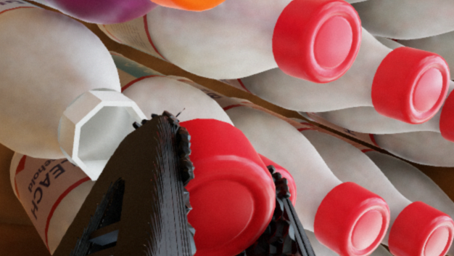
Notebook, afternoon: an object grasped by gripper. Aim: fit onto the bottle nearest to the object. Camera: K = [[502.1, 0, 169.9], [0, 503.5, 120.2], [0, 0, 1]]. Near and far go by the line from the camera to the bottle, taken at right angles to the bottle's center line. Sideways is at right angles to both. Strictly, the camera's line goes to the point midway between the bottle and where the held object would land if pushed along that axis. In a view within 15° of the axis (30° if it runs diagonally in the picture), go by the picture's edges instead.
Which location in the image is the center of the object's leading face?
x=193, y=175

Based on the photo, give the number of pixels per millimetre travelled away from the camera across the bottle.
3.2

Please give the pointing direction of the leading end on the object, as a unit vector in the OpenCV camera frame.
[-0.24, -0.49, 0.84]

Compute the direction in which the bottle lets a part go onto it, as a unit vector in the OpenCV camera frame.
[-0.49, -0.29, 0.82]

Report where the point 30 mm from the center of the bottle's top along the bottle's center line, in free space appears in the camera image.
x=167, y=185

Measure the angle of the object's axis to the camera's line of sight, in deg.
40 degrees

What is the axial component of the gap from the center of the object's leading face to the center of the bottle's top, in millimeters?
31 mm

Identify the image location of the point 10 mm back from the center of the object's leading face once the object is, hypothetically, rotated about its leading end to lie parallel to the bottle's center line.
x=218, y=193

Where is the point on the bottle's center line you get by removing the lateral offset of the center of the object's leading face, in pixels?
x=169, y=187

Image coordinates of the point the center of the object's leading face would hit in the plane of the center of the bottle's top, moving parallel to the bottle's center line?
x=133, y=132

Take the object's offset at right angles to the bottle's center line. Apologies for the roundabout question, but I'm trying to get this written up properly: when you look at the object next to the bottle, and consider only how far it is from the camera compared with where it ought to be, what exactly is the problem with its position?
It's too far from the camera

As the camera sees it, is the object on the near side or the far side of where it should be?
the far side

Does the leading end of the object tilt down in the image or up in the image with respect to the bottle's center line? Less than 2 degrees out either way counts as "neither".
up

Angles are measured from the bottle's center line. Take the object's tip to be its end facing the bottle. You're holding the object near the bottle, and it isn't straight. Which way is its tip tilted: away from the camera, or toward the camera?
away

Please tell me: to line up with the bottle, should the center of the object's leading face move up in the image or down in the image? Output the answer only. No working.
down

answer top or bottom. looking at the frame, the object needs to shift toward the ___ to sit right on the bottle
bottom
